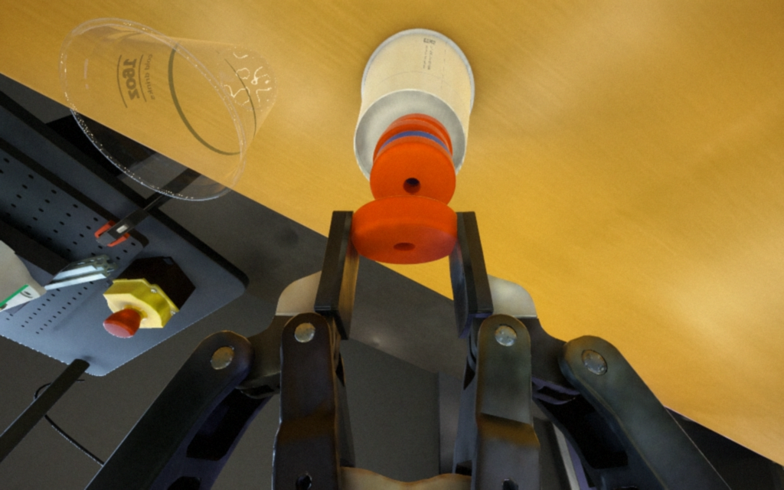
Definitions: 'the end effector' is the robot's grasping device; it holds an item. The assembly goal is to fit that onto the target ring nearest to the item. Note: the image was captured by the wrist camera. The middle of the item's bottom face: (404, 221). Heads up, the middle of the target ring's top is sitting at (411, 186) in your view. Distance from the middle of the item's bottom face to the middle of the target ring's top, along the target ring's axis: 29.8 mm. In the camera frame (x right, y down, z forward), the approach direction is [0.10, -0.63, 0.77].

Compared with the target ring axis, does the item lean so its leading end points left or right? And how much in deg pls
left, 6 degrees
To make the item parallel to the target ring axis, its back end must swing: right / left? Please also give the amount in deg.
left, 6 degrees
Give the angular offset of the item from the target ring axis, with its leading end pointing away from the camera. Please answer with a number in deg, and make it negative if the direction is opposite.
-27
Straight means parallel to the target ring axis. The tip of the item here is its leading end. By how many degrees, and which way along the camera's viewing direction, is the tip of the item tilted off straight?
27° toward the camera
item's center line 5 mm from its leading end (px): (404, 234)
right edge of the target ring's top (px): (455, 190)
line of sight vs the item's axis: 62 degrees
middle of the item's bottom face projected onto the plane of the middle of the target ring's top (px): (409, 181)
